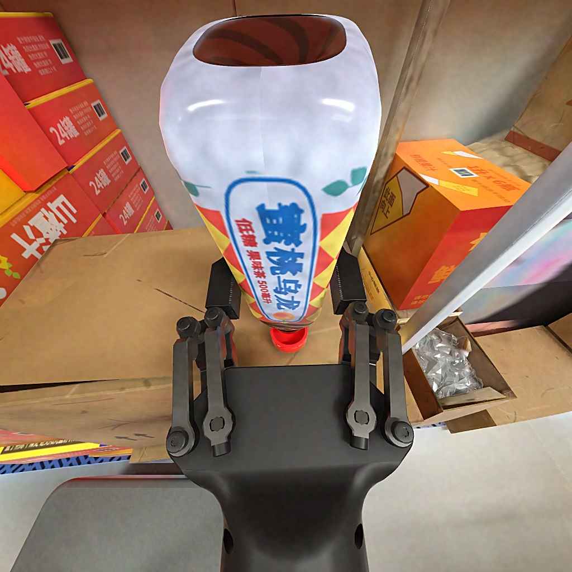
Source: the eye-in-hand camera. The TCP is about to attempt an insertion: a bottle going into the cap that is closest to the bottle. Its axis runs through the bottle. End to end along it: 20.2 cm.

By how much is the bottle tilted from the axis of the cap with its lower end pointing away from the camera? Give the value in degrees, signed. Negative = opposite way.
+10.3

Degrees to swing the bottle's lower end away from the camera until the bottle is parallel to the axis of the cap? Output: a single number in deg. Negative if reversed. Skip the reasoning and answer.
-10.3

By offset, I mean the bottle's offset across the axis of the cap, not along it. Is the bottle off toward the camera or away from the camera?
away from the camera

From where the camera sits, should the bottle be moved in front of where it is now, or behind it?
in front

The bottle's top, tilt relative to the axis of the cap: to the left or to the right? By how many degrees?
Left, 0.6 degrees

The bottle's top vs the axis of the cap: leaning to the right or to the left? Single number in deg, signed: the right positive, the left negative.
-0.6
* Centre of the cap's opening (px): (288, 329)
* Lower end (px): (288, 318)
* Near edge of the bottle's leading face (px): (289, 333)
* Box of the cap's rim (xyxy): [272, 315, 305, 344]
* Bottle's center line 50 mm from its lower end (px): (287, 298)
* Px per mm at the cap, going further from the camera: 0.8
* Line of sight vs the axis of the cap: 27.5 degrees
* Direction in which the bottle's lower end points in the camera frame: [0.03, 0.47, 0.88]
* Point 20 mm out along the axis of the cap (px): (288, 320)
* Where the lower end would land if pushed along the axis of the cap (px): (289, 322)
